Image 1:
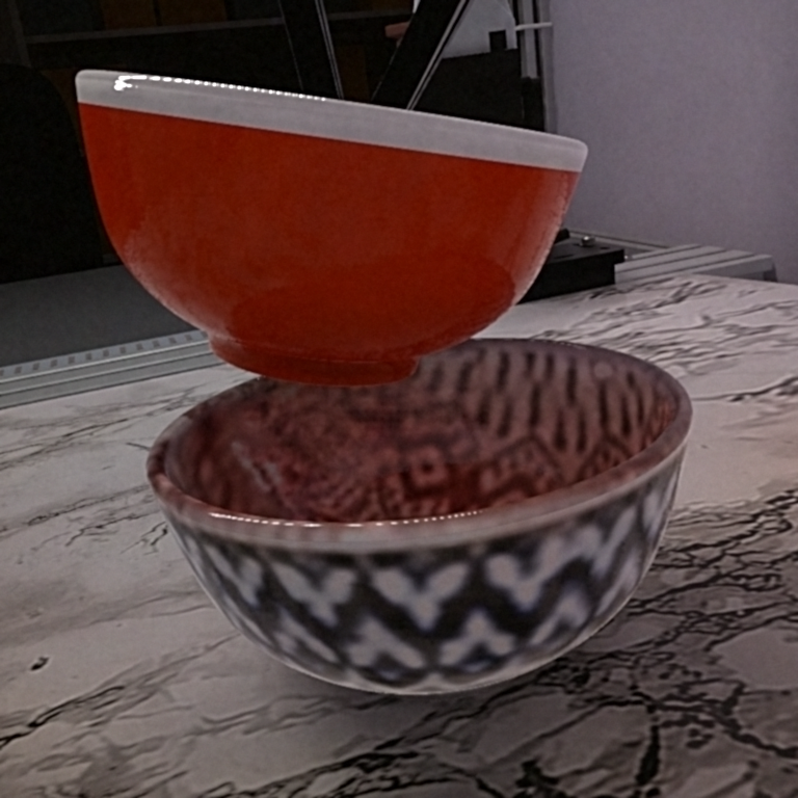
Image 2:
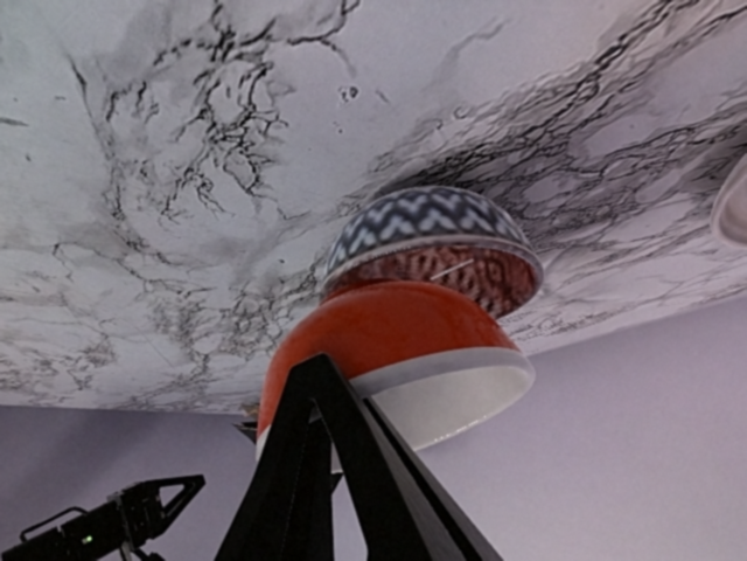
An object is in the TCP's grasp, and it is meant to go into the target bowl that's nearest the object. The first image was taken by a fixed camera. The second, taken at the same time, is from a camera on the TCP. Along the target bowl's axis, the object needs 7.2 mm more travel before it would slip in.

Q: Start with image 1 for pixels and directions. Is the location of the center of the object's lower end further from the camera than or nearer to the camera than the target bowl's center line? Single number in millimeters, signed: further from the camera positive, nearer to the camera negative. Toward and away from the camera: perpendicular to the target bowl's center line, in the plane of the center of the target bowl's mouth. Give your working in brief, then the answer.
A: Image 1: leading end at (314, 355), target bowl at (413, 405)
Image 2: leading end at (364, 309), target bowl at (428, 302)
Let g be the gap along the axis, d the offset away from image 1's camera, and s the offset to the right in image 1
s ≈ -22.1 mm
In image 1 it looks 16.0 mm out along the axis: 0.95 g + 0.32 d + 0.02 s = 16.0
In image 2 it looks -0.8 mm out along the axis: 0.92 g - 0.36 d - 0.16 s = -0.8
Solving: g = 7.1 mm, d = 30.2 mm
Answer: +30.2
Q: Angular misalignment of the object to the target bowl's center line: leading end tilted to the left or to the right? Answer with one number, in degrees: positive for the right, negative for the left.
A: -14
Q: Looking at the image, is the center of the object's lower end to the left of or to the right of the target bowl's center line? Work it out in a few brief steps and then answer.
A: Leading end at (314, 355), target bowl at (413, 405)
Gap along the axis ≈ 7.2 mm
Pushed straight in, it lands at (318, 381)
Its miss has a component of 90.4 px to the left
Scale that way ≈ 4.09 px/mm
Offset = 90.4 / 4.09 = 22.1 mm
Answer: left
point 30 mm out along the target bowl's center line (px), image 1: (398, 275)
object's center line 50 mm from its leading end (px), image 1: (335, 156)
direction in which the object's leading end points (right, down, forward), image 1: [-0.13, 0.95, 0.29]
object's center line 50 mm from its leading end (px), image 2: (394, 405)
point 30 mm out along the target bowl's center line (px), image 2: (436, 356)
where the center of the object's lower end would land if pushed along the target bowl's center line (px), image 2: (363, 296)
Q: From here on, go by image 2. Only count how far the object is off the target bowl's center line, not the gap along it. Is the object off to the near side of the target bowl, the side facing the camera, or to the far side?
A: near
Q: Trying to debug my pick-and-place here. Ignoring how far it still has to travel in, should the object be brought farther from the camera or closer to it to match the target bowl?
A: Farther
